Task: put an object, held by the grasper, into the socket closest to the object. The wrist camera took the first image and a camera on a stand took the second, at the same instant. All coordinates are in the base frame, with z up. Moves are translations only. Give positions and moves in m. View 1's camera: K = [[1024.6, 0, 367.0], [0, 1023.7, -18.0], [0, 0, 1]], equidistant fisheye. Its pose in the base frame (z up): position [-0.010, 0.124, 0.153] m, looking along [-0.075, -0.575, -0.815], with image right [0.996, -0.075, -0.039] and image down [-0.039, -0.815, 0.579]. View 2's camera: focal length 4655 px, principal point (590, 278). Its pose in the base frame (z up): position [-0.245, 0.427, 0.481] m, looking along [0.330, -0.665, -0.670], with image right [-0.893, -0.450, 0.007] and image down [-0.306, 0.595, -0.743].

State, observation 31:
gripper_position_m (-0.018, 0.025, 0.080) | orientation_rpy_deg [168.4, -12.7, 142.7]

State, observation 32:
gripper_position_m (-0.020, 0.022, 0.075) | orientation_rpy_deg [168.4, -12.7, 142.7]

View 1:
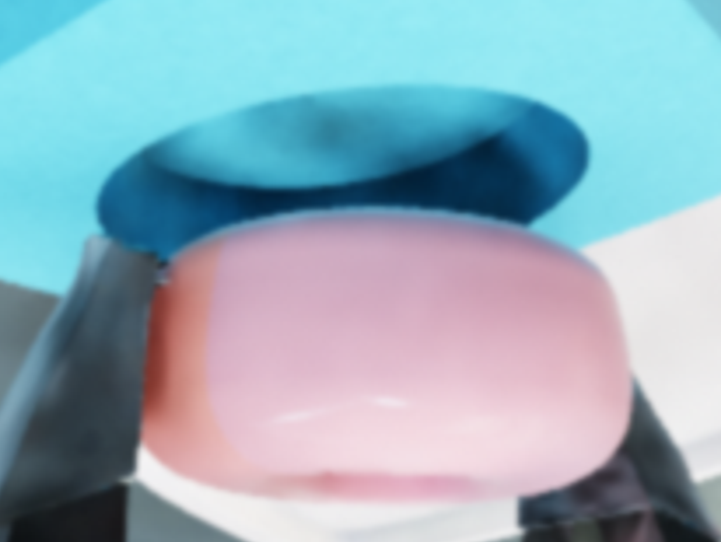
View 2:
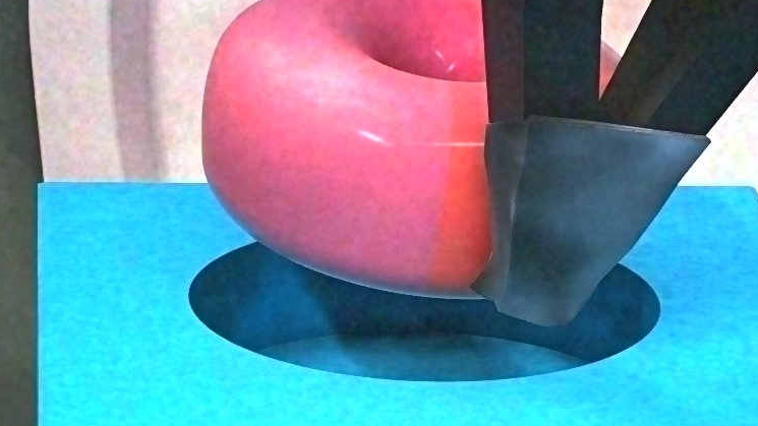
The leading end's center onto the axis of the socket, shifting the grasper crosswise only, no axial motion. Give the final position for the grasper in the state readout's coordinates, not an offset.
(-0.023, 0.023, 0.076)

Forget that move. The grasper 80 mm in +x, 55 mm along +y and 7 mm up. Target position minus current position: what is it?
(0.080, 0.055, 0.007)
